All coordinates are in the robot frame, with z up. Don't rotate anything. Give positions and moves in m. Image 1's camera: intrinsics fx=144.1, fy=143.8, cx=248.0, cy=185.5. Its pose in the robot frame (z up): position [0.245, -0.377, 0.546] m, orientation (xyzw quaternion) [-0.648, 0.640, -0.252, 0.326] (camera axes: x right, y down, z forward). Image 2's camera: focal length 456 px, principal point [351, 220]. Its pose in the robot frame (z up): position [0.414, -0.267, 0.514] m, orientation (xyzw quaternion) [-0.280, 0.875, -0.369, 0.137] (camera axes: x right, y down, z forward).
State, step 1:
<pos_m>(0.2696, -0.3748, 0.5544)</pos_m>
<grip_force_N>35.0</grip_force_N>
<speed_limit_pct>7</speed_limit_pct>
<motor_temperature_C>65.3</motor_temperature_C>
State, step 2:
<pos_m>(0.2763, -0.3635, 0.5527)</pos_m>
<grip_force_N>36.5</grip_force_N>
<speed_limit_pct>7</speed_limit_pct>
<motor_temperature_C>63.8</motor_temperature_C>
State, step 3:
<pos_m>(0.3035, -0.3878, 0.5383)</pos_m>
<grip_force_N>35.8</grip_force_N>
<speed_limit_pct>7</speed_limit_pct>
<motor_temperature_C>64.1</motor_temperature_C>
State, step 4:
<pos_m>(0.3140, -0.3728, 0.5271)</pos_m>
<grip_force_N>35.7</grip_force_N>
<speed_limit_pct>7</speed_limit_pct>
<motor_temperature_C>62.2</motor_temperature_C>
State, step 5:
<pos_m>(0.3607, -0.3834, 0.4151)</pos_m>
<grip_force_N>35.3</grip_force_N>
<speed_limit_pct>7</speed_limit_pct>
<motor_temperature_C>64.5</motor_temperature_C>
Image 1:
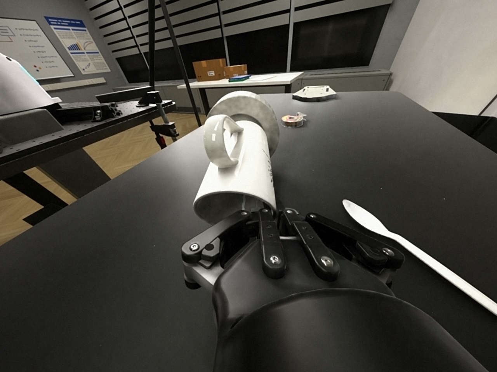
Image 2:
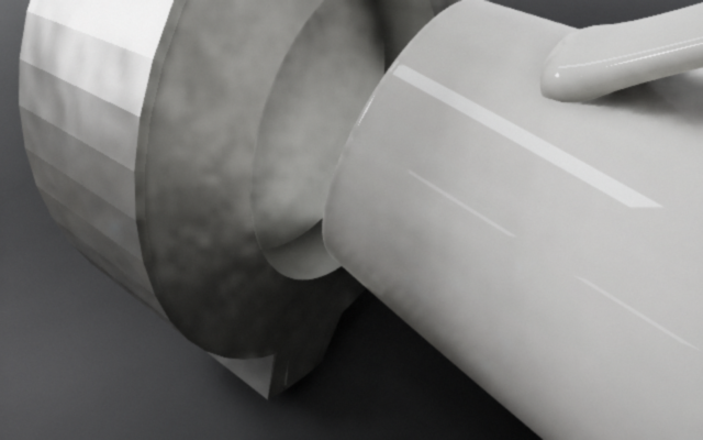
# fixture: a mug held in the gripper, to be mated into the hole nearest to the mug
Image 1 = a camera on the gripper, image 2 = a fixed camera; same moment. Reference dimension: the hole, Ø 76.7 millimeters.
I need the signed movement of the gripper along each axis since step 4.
(0.0467, -0.0106, -0.1120)
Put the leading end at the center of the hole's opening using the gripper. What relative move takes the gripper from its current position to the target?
(0.0100, 0.0063, 0.0002)
